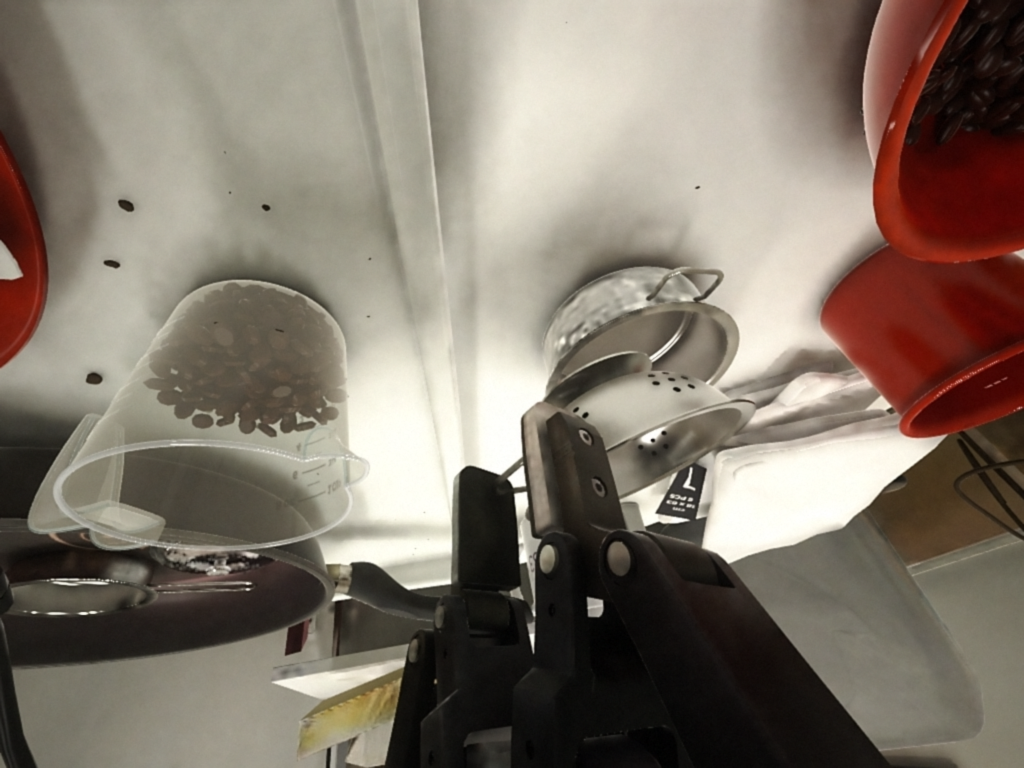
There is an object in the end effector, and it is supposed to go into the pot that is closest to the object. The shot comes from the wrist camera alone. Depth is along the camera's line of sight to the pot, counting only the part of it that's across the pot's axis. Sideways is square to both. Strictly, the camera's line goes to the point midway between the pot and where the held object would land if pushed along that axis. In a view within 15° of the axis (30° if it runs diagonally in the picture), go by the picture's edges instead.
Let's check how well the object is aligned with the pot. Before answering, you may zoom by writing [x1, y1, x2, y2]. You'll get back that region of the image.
[330, 150, 840, 660]
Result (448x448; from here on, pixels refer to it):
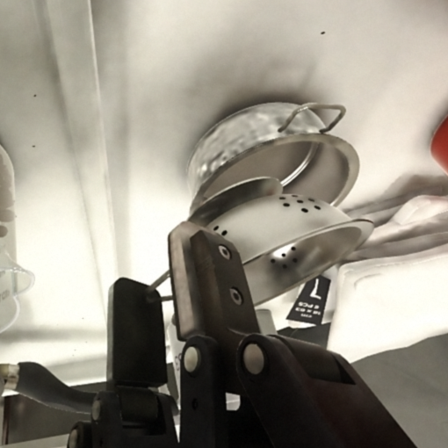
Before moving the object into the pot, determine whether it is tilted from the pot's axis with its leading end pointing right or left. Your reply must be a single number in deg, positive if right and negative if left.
-7.3
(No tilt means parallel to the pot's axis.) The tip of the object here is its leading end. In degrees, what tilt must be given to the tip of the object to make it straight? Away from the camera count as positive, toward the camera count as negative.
+11.5°
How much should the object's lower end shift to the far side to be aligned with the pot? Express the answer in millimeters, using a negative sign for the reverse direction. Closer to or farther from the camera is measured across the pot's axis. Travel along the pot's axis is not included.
28
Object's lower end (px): (232, 211)
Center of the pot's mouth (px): (272, 200)
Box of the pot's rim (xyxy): [198, 141, 350, 243]
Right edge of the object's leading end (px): (281, 184)
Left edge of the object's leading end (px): (185, 237)
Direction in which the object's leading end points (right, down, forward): [-0.37, -0.80, 0.47]
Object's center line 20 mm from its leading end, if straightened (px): (244, 243)
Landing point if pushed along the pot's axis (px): (224, 190)
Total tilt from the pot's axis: 13.6 deg
